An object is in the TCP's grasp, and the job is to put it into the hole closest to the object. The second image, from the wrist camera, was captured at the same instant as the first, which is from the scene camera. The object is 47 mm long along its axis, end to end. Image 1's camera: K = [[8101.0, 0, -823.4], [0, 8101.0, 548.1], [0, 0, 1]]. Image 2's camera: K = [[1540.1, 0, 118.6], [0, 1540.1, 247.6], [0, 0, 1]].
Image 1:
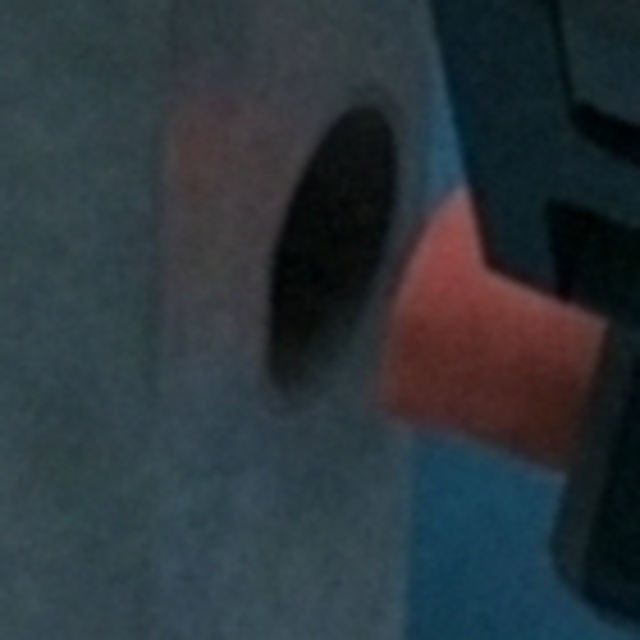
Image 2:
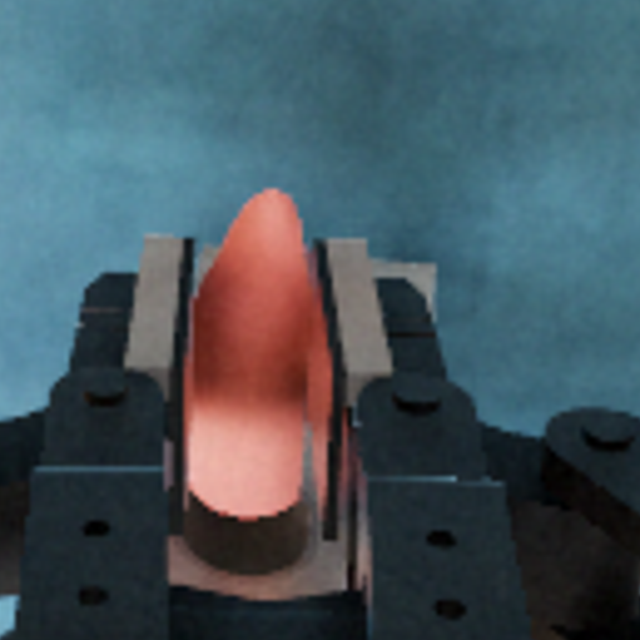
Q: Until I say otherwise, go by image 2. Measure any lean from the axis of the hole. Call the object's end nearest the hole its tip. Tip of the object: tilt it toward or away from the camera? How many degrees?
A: Away, 3°
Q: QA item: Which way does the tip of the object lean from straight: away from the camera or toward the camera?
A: The tip leans 3° toward the camera.
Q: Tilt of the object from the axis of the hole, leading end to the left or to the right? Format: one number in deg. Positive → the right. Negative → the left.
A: -1
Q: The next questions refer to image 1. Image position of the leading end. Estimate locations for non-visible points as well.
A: [437, 302]
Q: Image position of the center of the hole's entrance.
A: [331, 246]
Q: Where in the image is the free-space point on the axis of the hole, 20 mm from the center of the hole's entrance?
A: [636, 333]
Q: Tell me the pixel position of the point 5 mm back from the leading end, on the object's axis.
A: [512, 328]
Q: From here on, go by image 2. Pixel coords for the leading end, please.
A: [246, 477]
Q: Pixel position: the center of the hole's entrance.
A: [245, 524]
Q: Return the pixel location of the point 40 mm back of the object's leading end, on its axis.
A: [261, 233]
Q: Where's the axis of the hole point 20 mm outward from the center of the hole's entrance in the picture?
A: [248, 418]
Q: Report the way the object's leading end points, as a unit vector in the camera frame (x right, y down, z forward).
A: [0.00, 0.83, 0.55]
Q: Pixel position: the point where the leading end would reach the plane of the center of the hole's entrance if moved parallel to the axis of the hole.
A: [245, 513]
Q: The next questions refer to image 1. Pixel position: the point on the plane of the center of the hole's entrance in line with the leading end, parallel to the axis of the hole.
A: [331, 272]
